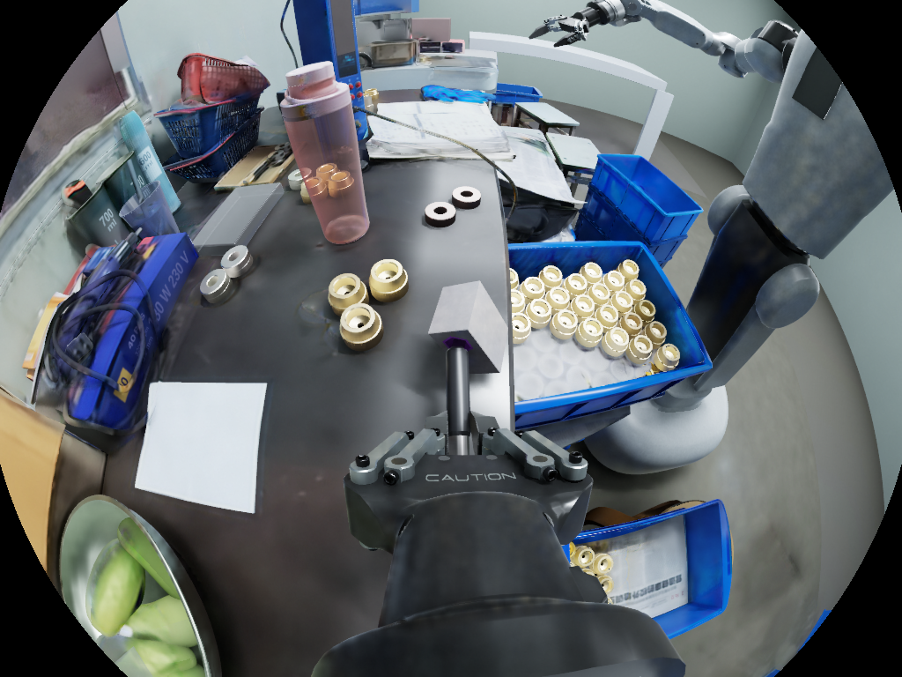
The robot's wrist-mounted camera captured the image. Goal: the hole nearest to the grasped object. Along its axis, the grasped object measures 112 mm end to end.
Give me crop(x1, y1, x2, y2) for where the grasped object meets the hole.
crop(370, 330, 500, 460)
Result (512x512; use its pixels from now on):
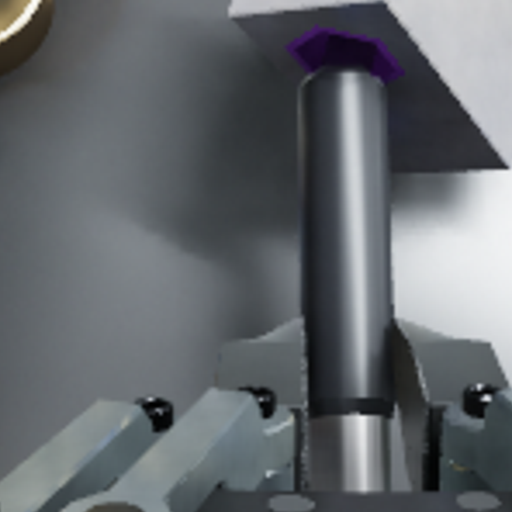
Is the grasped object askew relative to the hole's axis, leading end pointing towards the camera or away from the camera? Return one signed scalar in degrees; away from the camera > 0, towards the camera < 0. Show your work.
If it were straight, the grasped object would be seen about 61° from end-on
It's seen about 66° from end-on
Its back end leans 66 - 61 = 5° away from the camera, so its leading end points towards the camera
So: -5
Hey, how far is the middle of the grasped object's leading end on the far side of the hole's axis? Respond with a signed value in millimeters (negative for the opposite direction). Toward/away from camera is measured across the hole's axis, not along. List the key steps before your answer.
Leading end at (341, 78), hole at (344, 59)
Gap along the axis ≈ 2.7 mm
Pushed straight in, it lands at (344, 66)
Its miss has a component of 5.9 px away from the camera
Scale that way ≈ 2.56 px/mm
Offset = 5.9 / 2.56 = 2.3 mm
So: 2.3
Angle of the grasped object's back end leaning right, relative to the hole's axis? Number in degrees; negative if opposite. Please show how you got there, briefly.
Leading end at (341, 78)
50 mm back along its center line: (347, 332)
If it were straight, that would be at (278, 318)
The difference has a component of 70.8 px right
At about 5.64 px/mm, that's 70.8 / 5.64 = 12.6 mm
Its back end leans asin(12.6 / 50) = 15° that way, so its leading end points left
So: 15
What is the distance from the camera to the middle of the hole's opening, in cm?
24.4 cm
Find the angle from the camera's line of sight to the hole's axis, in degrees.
60
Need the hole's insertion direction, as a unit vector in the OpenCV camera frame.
[0.23, -0.83, 0.51]
